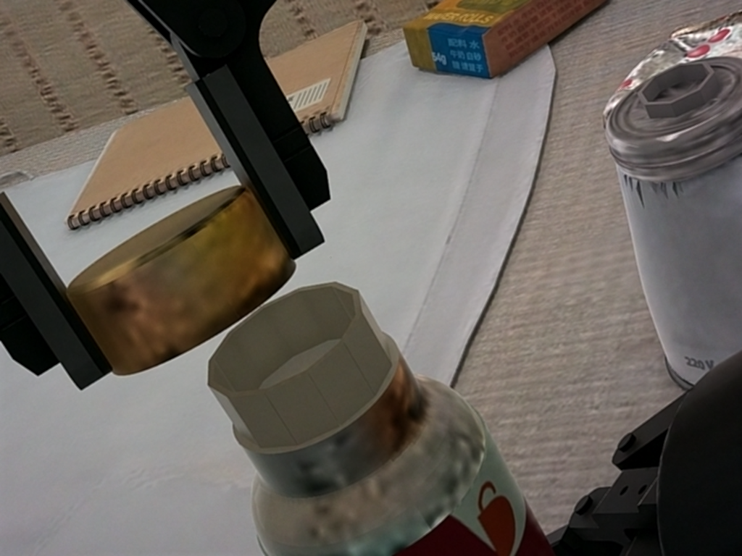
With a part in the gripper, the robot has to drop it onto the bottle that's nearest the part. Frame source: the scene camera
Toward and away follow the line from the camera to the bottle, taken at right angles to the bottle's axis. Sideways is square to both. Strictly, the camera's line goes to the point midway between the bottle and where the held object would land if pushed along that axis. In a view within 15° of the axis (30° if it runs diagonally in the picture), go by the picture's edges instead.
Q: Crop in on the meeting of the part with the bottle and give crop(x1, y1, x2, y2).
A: crop(30, 176, 410, 556)
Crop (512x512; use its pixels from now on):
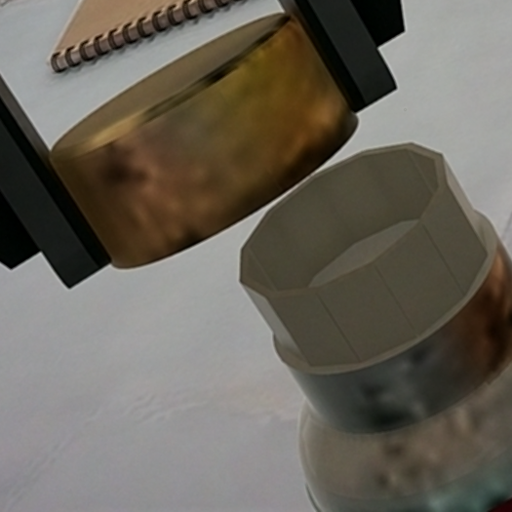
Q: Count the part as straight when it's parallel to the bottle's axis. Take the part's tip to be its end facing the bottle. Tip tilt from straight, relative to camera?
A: 14° toward the camera.
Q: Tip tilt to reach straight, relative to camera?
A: 14° away from the camera.
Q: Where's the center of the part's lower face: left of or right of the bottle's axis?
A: left
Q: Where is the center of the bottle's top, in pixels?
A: (341, 217)
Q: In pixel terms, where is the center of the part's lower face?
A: (236, 191)
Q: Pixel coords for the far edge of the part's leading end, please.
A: (224, 169)
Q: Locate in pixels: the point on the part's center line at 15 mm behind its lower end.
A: (182, 101)
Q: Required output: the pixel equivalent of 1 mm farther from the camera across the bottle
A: 3.1
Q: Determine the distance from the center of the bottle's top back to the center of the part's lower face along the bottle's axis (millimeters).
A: 12.4 mm
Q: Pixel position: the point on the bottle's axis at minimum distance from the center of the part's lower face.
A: (301, 151)
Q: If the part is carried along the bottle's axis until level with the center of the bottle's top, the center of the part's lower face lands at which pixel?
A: (278, 256)
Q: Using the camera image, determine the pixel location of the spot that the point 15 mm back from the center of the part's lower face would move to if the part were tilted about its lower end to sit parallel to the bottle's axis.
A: (182, 109)
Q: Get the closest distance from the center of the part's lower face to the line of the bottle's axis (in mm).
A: 10.8 mm
